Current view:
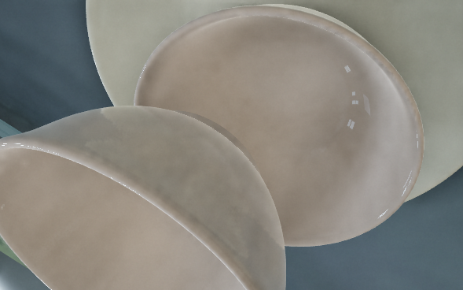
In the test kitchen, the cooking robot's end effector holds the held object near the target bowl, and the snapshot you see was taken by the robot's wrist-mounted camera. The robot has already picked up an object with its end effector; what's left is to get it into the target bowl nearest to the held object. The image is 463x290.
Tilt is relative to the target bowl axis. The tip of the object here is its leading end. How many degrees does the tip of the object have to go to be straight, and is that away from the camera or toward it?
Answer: 9°, away from the camera
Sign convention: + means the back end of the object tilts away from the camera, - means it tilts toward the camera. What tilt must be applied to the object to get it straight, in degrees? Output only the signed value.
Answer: -9
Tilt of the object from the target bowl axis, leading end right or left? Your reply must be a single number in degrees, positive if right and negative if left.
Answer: 9
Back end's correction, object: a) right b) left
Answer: a
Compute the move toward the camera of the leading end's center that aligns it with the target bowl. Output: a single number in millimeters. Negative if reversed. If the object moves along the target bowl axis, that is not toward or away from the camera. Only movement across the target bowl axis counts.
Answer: 8.7
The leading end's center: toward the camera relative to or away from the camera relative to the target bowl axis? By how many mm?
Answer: away, 8.7 mm
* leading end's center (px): (201,164)
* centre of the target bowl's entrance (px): (267,146)
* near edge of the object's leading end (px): (214,121)
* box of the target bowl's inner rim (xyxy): [139, 15, 416, 241]
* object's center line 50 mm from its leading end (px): (125,267)
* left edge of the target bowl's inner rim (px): (141,92)
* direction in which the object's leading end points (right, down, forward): [0.47, -0.65, 0.60]
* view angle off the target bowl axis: 40°
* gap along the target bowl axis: 14.4 mm
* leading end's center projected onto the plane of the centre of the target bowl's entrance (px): (212,141)
